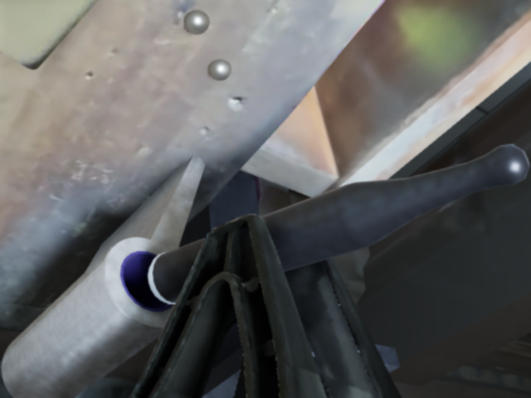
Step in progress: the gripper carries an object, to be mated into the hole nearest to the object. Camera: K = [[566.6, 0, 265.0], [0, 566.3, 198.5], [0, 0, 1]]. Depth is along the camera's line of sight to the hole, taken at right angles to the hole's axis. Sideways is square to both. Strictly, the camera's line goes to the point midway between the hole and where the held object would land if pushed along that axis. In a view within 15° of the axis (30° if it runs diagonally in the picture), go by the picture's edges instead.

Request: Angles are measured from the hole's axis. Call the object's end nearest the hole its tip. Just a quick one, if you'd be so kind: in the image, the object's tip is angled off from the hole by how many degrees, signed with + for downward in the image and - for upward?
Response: -14°
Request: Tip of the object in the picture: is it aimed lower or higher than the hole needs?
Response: higher
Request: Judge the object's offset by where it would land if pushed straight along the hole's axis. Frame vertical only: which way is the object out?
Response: Toward the bottom
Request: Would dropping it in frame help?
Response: No
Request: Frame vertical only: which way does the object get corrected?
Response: Toward the top
